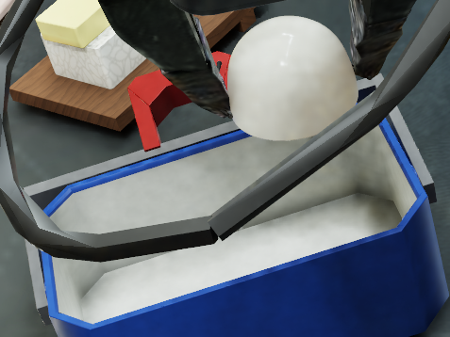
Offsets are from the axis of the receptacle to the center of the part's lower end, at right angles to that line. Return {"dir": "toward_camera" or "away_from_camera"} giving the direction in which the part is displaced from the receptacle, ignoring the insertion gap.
{"dir": "toward_camera"}
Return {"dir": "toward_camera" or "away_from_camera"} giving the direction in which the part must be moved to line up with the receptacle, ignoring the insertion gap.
{"dir": "away_from_camera"}
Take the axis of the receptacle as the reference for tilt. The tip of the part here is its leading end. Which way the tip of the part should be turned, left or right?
It should be turned to the right.
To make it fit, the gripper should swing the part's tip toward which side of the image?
Right
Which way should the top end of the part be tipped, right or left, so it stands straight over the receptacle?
It should be tipped left.
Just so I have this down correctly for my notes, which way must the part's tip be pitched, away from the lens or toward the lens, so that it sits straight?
Toward
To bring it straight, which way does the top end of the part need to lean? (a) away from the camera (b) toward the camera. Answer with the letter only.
a
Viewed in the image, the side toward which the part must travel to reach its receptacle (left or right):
Left
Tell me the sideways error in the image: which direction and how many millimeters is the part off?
Right, 31.0 mm
